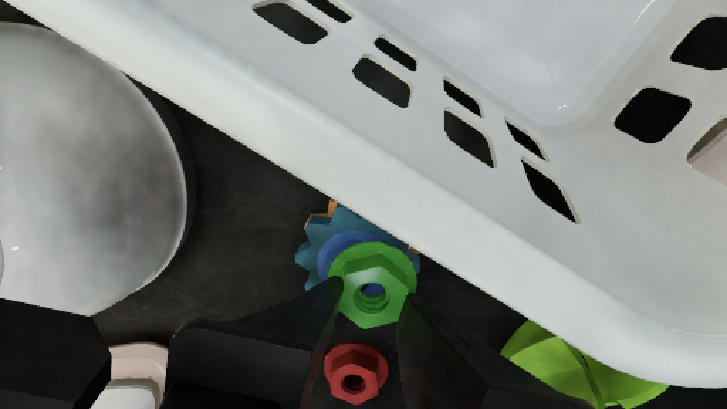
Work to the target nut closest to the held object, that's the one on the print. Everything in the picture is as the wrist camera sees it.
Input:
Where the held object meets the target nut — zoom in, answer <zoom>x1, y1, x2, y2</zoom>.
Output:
<zoom>270, 170, 470, 370</zoom>
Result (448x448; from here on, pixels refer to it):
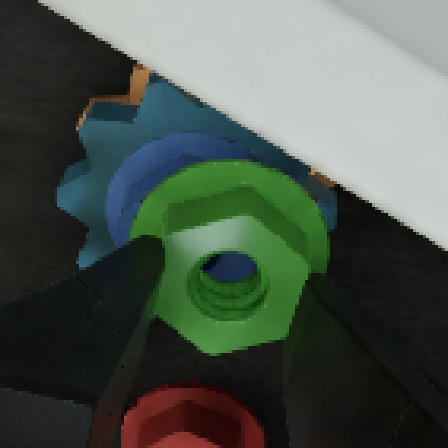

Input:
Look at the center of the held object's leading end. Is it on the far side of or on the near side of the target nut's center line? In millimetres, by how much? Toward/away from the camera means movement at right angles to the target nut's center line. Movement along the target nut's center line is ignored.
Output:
5 mm to the near side

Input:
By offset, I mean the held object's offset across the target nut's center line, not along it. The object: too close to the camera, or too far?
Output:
Too close

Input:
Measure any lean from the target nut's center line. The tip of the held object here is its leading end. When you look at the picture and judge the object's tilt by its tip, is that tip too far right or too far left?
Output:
The tip is too far left.
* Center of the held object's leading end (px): [228, 247]
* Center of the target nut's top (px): [188, 246]
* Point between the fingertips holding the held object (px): [235, 274]
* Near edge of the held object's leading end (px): [243, 158]
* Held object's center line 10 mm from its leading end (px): [228, 279]
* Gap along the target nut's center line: 6 mm
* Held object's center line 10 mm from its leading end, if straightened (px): [224, 279]
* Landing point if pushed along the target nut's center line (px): [231, 228]
